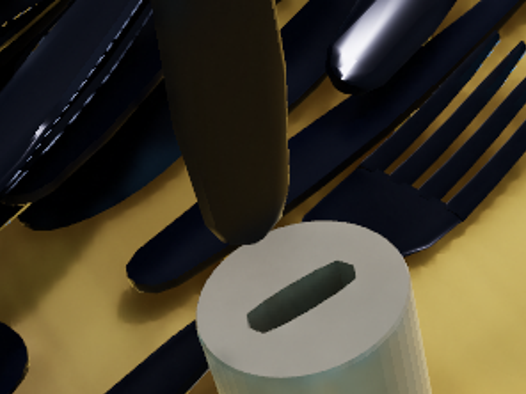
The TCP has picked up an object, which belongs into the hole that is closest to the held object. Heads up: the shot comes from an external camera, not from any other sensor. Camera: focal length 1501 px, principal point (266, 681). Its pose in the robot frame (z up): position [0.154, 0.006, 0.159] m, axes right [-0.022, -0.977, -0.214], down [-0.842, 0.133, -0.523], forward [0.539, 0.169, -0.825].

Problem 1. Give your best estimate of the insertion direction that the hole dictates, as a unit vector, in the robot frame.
[0.00, 0.00, -1.00]
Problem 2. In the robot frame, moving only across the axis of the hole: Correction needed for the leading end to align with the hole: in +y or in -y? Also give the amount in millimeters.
-y, 3.2 mm
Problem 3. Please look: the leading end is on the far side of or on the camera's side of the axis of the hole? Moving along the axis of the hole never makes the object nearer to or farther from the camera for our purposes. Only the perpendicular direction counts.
Camera's side
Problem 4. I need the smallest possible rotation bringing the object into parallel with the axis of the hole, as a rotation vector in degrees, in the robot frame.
[-4, 5, 0]
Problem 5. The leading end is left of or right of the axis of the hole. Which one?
Left
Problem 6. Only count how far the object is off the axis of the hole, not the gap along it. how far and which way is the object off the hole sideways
3.5 mm left
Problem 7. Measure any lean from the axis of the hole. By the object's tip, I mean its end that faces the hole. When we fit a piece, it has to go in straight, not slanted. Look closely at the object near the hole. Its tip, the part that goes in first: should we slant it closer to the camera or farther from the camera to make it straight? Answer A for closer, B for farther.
A
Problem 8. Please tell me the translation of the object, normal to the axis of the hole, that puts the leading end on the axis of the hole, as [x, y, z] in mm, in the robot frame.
[2.1, -3.2, 0.0]
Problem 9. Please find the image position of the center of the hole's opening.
(301, 296)
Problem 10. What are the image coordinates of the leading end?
(254, 234)
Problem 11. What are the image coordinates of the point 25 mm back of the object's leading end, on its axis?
(219, 60)
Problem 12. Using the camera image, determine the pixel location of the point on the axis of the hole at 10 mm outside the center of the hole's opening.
(284, 234)
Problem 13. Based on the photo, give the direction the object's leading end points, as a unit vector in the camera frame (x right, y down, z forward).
[0.14, 0.45, 0.88]
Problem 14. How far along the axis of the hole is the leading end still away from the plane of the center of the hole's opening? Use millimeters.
12.7 mm
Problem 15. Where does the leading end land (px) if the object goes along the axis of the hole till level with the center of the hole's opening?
(276, 312)
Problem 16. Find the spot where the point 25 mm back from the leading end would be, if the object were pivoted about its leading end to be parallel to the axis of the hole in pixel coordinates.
(200, 48)
